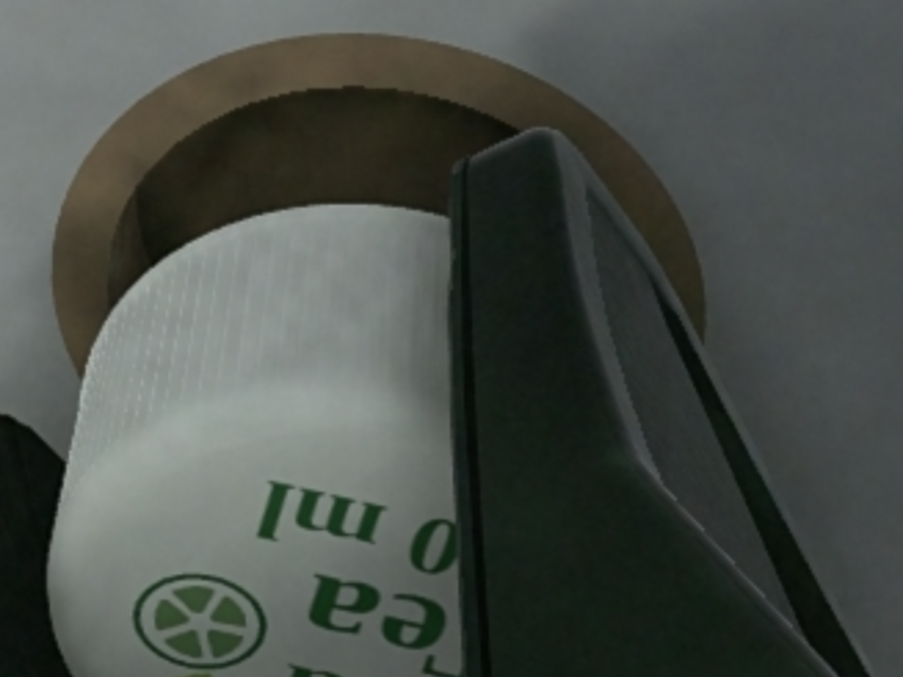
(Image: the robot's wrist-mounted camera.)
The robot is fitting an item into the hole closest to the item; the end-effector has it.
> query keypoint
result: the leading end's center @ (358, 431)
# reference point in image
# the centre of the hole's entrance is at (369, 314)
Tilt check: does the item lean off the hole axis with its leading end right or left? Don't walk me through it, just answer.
left
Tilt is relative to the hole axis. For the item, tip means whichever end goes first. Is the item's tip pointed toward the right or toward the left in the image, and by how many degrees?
Toward the left, 3.5°
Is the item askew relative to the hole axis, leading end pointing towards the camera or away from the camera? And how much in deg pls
away, 0.9°
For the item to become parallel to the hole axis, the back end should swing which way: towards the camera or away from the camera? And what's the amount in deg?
away, 0.9°
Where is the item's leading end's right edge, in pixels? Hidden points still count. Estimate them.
(640, 469)
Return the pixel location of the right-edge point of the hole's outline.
(639, 359)
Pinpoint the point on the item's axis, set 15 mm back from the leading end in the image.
(346, 634)
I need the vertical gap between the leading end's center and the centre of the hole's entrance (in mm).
10.4 mm
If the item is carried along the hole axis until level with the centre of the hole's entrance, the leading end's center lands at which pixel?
(376, 313)
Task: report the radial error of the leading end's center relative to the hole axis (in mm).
0.5 mm
